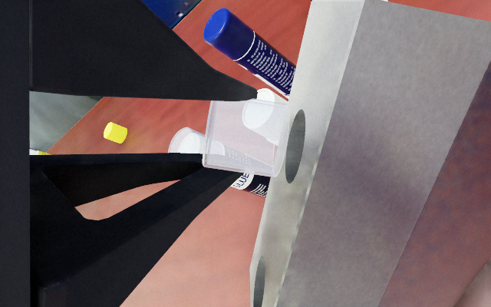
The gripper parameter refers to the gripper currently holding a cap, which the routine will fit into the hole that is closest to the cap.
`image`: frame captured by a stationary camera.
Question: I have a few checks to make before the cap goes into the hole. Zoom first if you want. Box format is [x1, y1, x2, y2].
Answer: [170, 80, 330, 240]
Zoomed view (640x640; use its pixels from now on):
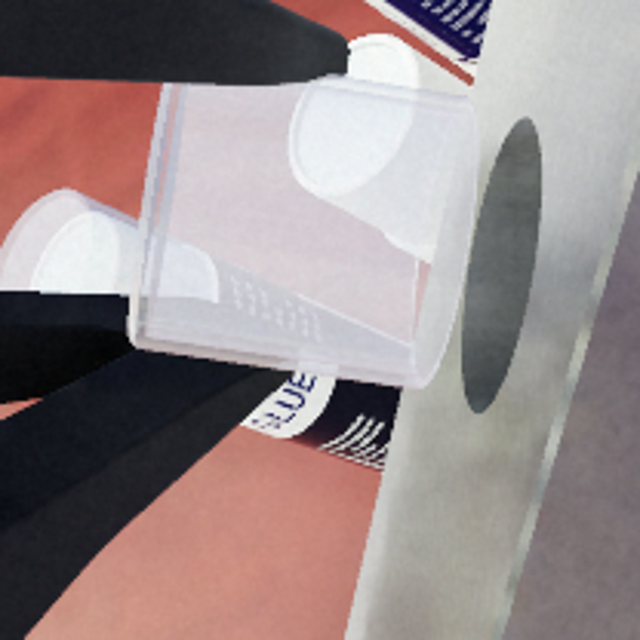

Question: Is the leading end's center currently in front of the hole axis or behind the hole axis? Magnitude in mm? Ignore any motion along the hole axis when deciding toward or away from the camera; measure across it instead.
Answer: in front, 1.2 mm
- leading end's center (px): [442, 243]
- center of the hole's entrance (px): [498, 265]
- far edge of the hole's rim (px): [469, 260]
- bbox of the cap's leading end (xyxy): [411, 96, 479, 389]
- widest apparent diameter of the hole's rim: 300 px
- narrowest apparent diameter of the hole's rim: 65 px
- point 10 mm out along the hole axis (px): [383, 247]
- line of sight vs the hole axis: 78 deg
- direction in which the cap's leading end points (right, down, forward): [0.99, 0.15, 0.07]

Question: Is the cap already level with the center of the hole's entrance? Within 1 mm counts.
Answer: no
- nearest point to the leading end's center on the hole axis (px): [437, 255]
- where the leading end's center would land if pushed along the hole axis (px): [503, 253]
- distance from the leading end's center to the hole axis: 1.6 mm
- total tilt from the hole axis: 0 deg
